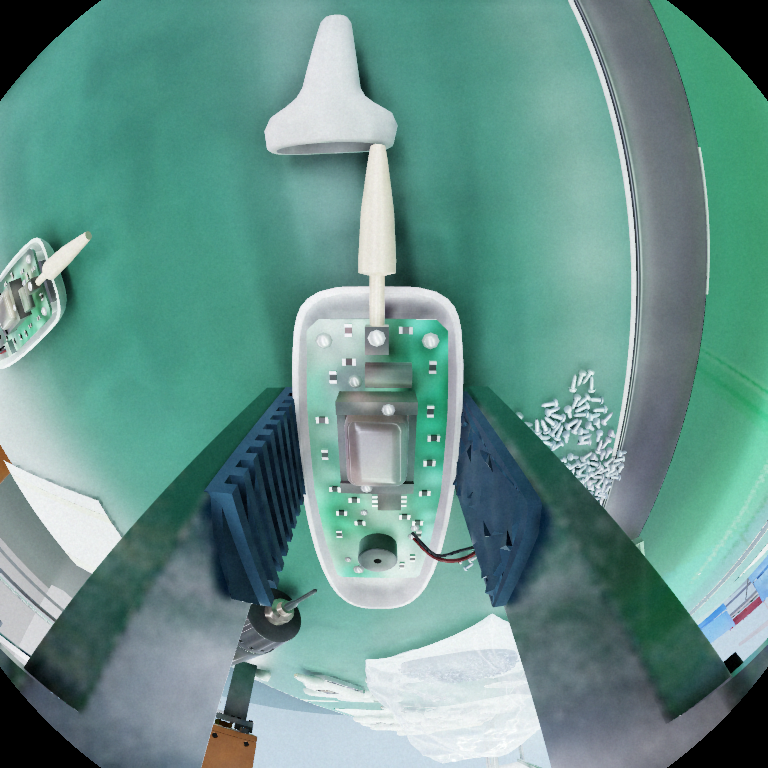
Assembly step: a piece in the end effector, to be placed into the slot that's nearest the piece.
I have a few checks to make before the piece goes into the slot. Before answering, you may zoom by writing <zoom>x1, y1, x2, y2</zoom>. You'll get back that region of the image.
<zoom>230, 60, 580, 410</zoom>
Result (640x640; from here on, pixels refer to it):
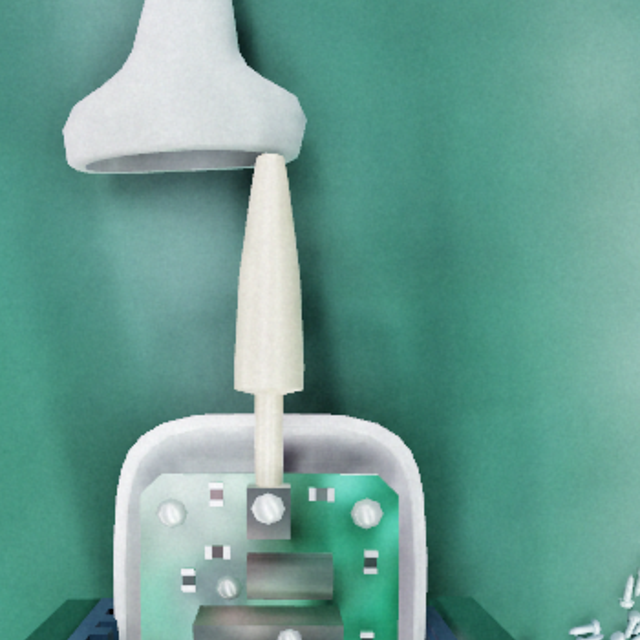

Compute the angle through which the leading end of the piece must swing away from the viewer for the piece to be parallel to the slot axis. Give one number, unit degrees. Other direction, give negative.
-9

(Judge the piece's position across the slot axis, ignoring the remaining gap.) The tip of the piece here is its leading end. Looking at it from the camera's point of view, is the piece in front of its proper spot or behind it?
front

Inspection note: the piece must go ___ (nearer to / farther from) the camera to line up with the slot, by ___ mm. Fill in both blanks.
Farther from, 7.3 mm

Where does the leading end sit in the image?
(270, 158)

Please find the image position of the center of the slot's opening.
(181, 160)

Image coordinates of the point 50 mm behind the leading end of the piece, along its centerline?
(269, 634)

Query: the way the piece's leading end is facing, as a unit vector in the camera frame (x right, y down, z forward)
[0.00, -0.95, -0.30]

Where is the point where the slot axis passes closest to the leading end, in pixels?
(180, 173)

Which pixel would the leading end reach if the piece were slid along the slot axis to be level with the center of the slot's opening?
(270, 144)

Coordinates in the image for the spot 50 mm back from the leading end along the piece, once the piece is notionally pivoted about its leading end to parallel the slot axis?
(261, 604)
